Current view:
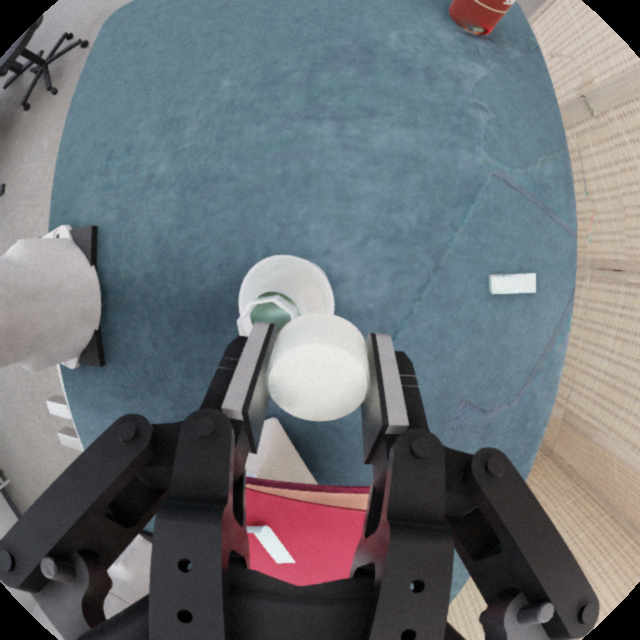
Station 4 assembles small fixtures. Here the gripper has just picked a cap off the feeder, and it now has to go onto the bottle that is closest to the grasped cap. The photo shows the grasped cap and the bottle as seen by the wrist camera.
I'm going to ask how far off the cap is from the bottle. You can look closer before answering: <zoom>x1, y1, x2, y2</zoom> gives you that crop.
<zoom>190, 190, 440, 440</zoom>
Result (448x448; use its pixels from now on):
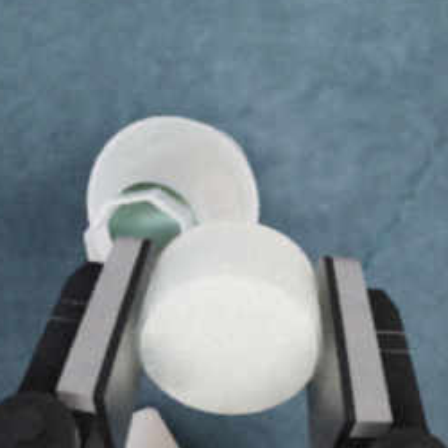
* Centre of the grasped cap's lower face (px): [232, 295]
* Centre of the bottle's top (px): [137, 249]
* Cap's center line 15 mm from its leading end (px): [229, 348]
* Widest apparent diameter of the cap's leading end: 167 px
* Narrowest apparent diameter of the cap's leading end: 137 px
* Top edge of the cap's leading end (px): [231, 220]
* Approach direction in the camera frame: [0.01, -0.18, 0.98]
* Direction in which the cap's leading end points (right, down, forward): [0.04, -0.48, 0.88]
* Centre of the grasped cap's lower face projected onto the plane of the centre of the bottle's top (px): [234, 266]
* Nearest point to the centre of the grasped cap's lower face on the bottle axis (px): [115, 273]
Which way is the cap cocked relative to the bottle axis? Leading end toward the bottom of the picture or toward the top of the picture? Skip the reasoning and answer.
Up
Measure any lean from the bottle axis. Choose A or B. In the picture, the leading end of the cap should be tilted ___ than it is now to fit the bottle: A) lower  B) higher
A
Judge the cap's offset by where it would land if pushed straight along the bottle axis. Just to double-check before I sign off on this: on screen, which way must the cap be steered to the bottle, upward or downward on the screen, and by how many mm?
Upward, 4.0 mm
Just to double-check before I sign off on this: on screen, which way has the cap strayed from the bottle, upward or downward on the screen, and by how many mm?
Downward, 4.0 mm
